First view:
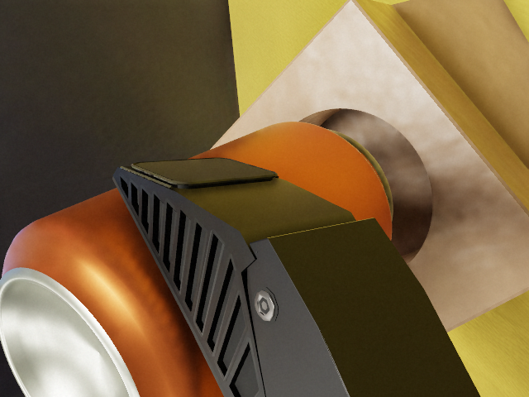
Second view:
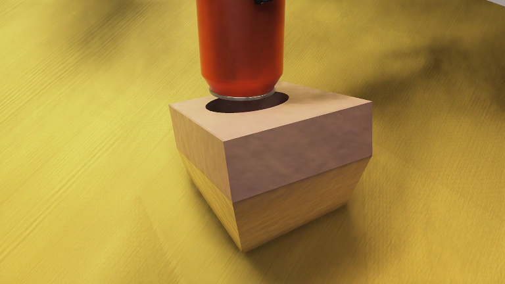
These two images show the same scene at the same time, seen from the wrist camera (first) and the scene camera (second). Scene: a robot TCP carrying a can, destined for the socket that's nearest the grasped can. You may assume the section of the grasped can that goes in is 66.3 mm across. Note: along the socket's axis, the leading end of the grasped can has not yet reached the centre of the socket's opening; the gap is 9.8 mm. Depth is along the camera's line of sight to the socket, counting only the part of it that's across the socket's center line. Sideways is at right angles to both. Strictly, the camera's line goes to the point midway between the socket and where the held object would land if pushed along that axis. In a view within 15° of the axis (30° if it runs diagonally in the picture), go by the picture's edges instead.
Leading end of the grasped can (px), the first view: [325, 198]
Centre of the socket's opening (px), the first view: [341, 199]
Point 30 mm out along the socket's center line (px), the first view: [306, 218]
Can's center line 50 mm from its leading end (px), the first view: [245, 252]
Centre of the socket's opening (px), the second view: [247, 101]
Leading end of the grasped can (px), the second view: [242, 90]
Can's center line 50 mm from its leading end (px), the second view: [241, 27]
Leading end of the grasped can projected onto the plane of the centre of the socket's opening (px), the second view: [243, 101]
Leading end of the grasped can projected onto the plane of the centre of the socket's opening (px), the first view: [336, 192]

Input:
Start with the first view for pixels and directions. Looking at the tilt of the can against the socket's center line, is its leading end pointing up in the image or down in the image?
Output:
Up

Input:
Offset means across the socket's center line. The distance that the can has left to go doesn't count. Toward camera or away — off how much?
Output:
1 mm away from the camera.

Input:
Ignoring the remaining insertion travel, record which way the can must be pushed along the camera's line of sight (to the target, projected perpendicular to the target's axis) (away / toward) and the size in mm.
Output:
Toward, 1 mm

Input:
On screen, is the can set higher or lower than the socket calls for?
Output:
higher

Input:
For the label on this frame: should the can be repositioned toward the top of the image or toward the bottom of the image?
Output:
Bottom

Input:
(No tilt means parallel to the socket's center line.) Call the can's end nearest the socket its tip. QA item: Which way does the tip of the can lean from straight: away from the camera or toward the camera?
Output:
The tip leans 7° toward the camera.

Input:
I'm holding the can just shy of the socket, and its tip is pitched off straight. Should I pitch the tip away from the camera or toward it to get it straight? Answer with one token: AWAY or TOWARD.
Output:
AWAY

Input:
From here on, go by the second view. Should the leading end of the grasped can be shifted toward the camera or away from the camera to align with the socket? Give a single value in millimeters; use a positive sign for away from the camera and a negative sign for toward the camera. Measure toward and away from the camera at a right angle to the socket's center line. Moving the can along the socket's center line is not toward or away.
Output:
2

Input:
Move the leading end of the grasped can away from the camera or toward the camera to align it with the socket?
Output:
Away
